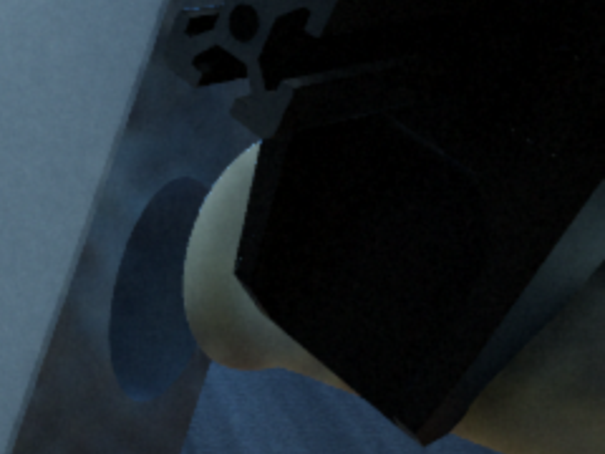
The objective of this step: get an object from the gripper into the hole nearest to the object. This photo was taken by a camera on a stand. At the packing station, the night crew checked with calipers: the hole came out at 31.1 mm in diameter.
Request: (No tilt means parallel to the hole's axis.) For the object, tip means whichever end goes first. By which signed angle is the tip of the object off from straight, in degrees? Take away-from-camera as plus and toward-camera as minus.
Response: +16°

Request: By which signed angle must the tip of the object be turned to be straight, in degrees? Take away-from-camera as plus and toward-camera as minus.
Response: -16°

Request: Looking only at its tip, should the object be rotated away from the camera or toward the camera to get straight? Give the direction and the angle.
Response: Toward the camera, 16°

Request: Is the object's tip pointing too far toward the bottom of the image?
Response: No

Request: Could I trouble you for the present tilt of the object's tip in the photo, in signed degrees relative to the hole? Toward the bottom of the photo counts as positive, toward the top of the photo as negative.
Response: -4°

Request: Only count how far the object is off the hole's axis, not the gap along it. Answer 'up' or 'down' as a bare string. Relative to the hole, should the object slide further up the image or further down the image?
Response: down

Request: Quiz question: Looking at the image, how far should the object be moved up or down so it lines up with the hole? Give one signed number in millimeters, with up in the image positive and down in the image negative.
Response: -7 mm

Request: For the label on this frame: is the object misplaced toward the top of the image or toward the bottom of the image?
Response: Top

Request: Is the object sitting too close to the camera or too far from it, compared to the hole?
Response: Too close

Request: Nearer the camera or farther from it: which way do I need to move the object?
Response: Farther from it.

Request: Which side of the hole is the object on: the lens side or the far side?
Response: the lens side
